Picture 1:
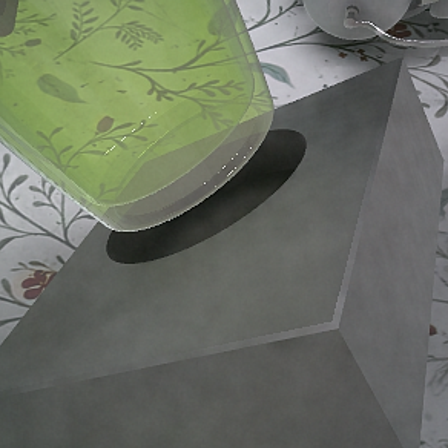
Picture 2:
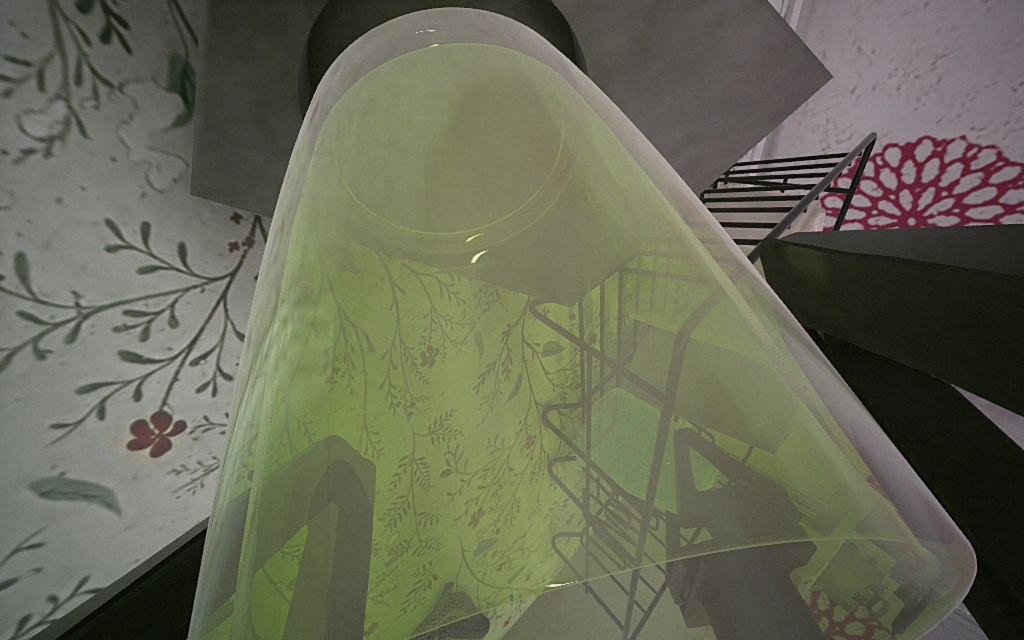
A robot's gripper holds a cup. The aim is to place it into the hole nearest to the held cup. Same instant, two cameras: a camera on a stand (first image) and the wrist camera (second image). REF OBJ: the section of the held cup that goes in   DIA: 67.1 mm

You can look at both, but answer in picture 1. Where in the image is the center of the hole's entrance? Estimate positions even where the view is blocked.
[202, 192]
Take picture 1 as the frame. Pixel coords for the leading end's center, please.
[186, 161]
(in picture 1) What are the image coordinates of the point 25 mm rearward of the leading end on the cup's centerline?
[136, 93]
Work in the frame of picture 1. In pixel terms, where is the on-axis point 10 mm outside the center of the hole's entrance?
[186, 164]
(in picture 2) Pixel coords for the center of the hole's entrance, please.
[452, 130]
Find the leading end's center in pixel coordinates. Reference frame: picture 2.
[454, 154]
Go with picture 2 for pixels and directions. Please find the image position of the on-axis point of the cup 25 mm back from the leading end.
[474, 235]
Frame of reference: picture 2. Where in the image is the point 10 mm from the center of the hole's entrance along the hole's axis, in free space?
[455, 154]
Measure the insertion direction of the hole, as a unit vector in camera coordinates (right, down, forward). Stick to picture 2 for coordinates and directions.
[-0.14, -0.82, 0.56]
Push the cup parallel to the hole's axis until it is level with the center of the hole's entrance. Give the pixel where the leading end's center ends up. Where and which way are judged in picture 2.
[451, 128]
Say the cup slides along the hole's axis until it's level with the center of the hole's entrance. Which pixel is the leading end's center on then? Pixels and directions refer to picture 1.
[204, 190]
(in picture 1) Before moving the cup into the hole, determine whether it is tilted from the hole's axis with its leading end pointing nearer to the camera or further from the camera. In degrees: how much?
6 deg further
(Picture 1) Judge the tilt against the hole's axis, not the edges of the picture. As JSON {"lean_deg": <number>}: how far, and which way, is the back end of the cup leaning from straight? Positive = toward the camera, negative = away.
{"lean_deg": 6}
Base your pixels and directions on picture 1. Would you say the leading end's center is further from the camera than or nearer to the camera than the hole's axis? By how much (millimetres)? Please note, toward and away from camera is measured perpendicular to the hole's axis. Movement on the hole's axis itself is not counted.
0.3 mm further
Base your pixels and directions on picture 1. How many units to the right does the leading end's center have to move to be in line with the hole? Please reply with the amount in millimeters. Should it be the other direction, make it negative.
-0.6
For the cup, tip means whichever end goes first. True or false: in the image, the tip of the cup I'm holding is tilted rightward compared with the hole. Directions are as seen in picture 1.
True
